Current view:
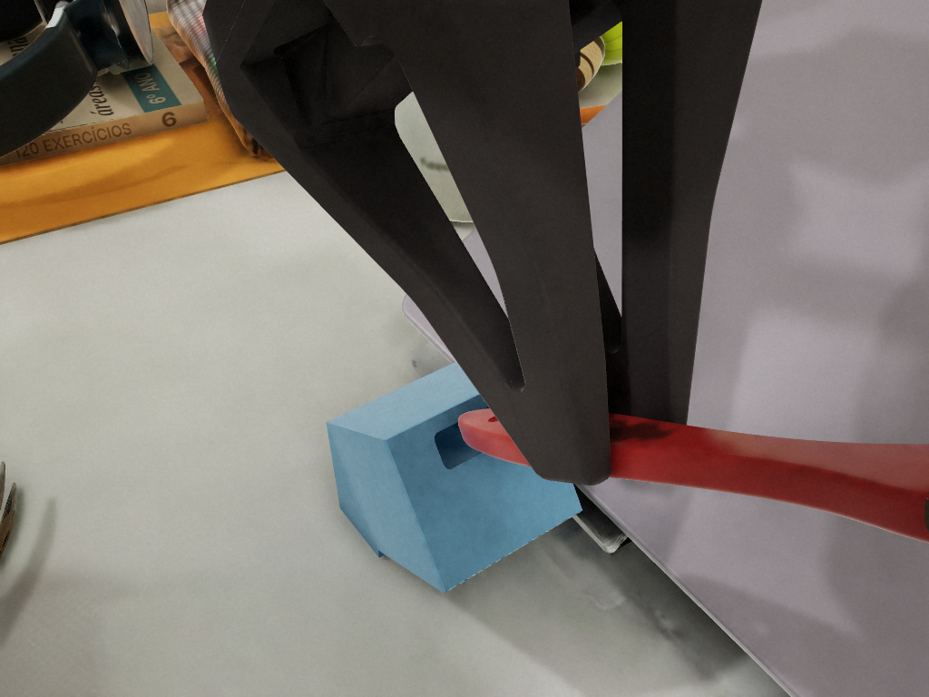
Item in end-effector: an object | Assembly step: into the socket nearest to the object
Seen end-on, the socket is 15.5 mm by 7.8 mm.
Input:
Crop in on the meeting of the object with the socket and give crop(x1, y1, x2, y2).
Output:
crop(360, 340, 550, 530)
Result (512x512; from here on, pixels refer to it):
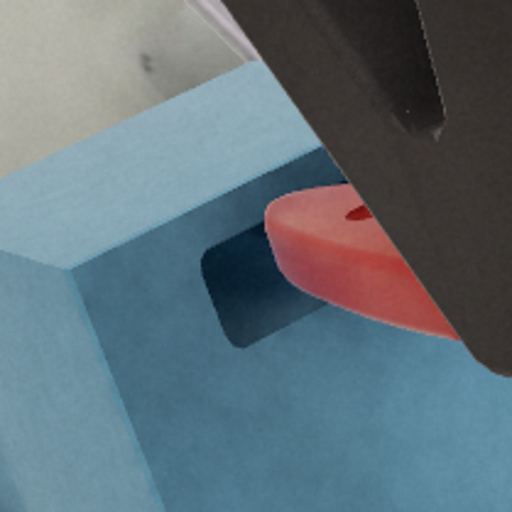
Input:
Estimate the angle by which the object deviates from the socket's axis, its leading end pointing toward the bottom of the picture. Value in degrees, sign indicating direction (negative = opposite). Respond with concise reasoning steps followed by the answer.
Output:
Leading end at (286, 229)
10 mm back along its center line: (355, 238)
If it were straight, that would be at (353, 243)
The difference has a component of 4.7 px toward the top of the picture
At about 15.03 px/mm, that's 4.7 / 15.03 = 0.3 mm
Its tail end leans asin(0.3 / 10) = 2° that way, so its leading end points toward the bottom of the picture
Final answer: 2
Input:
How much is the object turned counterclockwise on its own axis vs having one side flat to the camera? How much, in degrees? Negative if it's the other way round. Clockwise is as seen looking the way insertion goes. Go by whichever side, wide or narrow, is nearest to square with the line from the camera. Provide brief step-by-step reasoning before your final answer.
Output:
Across its leading end, its midline runs from (275, 196) to (298, 261)
Square to the camera, that would run from (291, 194) to (282, 264)
So it's rolled about 30° counterclockwise
Final answer: 30
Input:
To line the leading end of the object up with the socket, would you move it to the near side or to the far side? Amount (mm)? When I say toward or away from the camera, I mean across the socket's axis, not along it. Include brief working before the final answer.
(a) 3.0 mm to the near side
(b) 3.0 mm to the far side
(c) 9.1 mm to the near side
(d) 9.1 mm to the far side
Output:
Leading end at (286, 229), socket at (303, 258)
Gap along the axis ≈ 2.3 mm
Pushed straight in, it lands at (272, 226)
Its miss has a component of 37.6 px to the near side
Scale that way ≈ 12.39 px/mm
Offset = 37.6 / 12.39 = 3.0 mm
Final answer: b
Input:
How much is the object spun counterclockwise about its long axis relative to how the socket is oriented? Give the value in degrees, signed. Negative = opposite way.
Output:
-2
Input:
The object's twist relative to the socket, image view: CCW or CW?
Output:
CW
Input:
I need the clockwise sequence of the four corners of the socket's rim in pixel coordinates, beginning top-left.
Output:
(194, 255), (373, 165), (408, 261), (232, 354)
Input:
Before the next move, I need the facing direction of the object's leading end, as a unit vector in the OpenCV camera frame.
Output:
[-0.45, 0.02, 0.89]
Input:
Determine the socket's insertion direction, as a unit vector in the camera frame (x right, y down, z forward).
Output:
[-0.44, -0.01, 0.90]
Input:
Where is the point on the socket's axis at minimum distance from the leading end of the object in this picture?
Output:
(318, 262)
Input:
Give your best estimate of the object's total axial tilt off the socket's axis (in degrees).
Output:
2°
